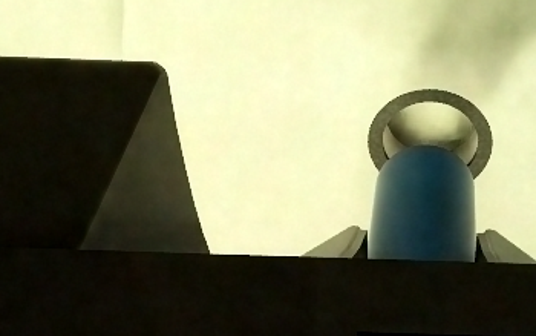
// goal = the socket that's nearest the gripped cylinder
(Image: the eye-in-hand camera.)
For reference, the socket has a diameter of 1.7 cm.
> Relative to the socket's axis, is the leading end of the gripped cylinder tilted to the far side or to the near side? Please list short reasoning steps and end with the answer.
If it were straight, the gripped cylinder would be seen about 40° from end-on
It's seen about 32° from end-on
Its rear end leans 40 - 32 = 8° to the near side, so its leading end points to the far side
=> Far side
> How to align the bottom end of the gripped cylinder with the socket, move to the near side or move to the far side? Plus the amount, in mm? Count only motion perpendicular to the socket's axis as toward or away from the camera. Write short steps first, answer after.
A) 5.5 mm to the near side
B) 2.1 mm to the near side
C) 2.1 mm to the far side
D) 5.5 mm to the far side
Leading end at [425, 188], socket at [430, 142]
Gap along the axis ≈ 18.7 mm
Pushed straight in, it lands at [429, 116]
Its miss has a component of 26.3 px to the near side
Scale that way ≈ 4.76 px/mm
Offset = 26.3 / 4.76 = 5.5 mm
=> D
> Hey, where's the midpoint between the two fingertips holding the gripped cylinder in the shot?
[415, 254]
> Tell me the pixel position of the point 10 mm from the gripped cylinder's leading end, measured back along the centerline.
[423, 226]
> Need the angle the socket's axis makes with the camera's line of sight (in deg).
38
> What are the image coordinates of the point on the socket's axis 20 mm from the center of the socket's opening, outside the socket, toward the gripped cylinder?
[425, 222]
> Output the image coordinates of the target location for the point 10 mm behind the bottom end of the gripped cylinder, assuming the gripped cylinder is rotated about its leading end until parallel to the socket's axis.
[422, 233]
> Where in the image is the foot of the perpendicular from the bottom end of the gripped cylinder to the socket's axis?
[425, 217]
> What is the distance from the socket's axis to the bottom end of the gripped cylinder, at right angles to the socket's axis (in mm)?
5.5
